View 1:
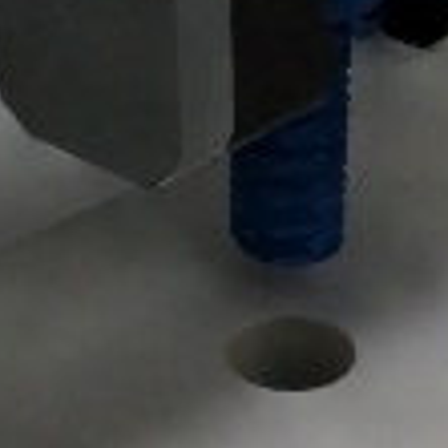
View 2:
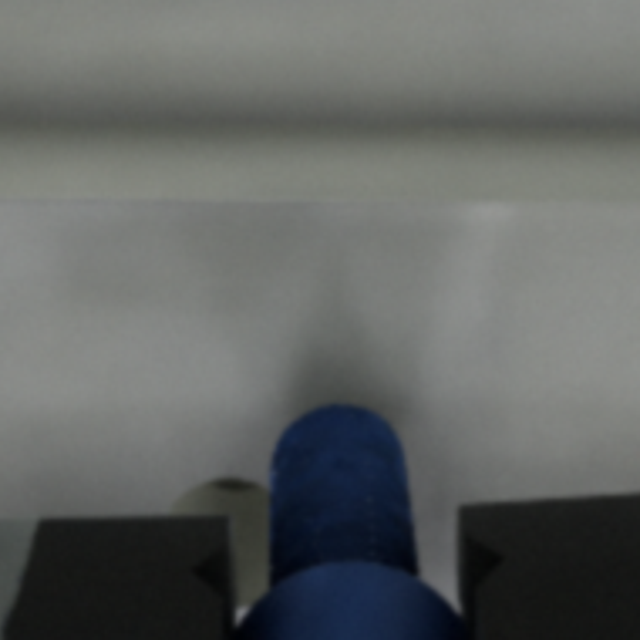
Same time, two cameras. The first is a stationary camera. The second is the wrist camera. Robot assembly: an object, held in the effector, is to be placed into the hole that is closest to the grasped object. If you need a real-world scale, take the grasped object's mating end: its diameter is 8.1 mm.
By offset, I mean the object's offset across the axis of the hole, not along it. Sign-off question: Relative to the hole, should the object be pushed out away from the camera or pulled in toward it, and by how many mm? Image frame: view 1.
In toward the camera, 10.1 mm
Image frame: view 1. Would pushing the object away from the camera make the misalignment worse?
Yes
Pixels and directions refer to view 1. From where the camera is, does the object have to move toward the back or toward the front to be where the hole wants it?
front
